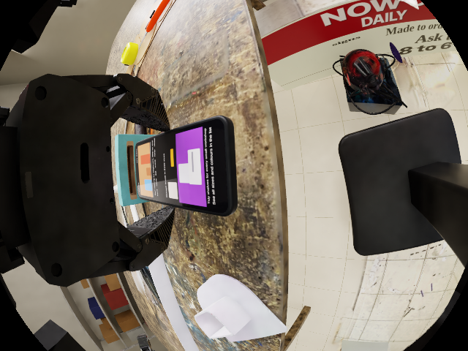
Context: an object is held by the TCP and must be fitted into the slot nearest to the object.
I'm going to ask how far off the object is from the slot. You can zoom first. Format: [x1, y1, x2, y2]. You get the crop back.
[110, 80, 260, 230]
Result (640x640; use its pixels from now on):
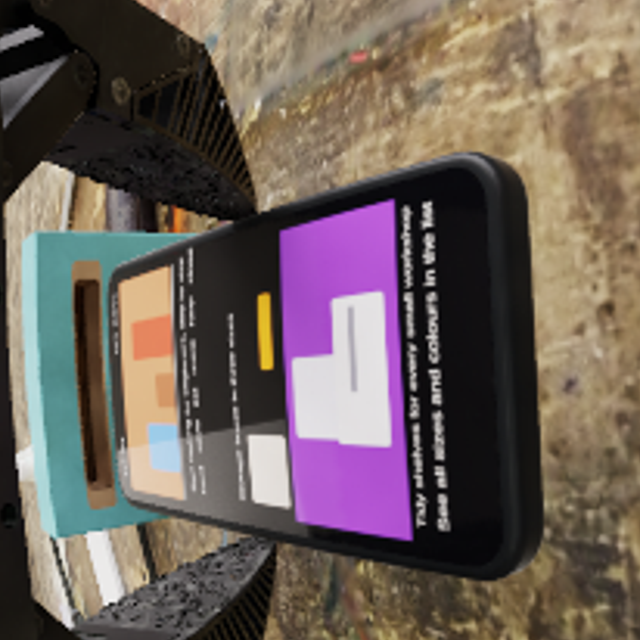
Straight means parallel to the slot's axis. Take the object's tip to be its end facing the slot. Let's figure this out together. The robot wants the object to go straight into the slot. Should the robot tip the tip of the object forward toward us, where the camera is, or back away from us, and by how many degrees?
Back away from us, 5 degrees.
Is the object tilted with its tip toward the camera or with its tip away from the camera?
It's tilted 5° with its tip toward the camera.
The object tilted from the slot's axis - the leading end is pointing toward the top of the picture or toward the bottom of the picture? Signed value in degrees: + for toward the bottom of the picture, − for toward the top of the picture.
1
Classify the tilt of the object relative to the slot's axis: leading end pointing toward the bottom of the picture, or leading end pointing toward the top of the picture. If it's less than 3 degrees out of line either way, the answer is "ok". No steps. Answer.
ok
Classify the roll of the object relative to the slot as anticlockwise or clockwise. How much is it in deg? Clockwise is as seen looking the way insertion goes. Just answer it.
1 degree clockwise
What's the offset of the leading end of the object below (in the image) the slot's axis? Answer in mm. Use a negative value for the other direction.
0.6
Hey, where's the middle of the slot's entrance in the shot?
(91, 384)
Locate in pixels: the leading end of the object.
(121, 386)
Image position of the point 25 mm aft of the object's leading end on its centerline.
(151, 384)
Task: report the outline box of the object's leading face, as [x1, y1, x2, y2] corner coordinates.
[105, 283, 140, 488]
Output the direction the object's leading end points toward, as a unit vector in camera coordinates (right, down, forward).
[-0.82, 0.00, 0.57]
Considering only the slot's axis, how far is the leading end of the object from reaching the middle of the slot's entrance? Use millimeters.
Unclear at this size: roughly 18 to 49 mm. A closer look would settle it.
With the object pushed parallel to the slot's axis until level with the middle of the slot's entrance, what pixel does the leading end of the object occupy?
(91, 386)
